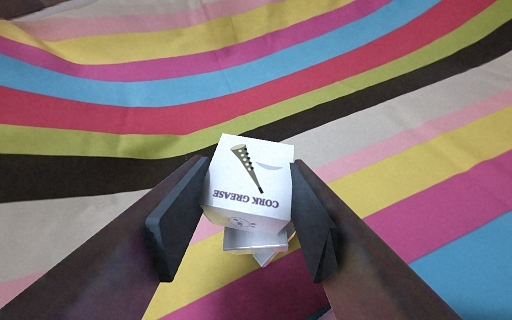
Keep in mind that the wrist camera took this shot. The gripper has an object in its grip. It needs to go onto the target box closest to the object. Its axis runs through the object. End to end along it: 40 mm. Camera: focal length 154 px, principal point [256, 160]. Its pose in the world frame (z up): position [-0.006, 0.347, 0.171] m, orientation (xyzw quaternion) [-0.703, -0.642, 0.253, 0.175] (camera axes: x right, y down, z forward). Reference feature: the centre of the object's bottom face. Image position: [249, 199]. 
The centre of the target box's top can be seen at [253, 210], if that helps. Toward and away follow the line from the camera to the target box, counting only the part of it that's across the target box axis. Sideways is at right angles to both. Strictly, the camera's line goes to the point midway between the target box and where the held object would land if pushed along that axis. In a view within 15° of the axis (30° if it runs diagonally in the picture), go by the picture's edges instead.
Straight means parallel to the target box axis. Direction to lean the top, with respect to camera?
Away from the camera.

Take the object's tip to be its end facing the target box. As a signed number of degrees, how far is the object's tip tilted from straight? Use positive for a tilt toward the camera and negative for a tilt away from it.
-5°

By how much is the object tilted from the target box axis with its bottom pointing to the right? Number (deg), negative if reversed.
-10

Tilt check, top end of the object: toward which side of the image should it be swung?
Left

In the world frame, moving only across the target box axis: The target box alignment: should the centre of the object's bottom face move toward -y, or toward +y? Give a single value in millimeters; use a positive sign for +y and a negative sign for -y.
+2

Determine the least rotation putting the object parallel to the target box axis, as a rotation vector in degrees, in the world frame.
[11, -1, 0]

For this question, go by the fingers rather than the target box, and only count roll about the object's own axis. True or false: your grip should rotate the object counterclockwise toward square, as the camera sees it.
True

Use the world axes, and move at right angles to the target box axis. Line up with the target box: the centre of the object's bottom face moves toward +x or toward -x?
+x

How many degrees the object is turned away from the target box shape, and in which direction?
13° clockwise

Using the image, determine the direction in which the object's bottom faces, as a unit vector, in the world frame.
[-0.01, -0.19, -0.98]

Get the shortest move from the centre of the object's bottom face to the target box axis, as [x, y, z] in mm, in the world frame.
[6.4, 2.1, 0.0]

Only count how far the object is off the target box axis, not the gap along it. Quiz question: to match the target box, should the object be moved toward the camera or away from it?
Toward it
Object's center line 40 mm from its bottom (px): [251, 168]
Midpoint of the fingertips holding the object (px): [248, 177]
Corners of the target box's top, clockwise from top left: [226, 183], [278, 178], [289, 246], [221, 251]
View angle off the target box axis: 19 degrees
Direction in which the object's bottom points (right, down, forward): [-0.06, 0.57, 0.82]
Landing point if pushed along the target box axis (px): [250, 201]
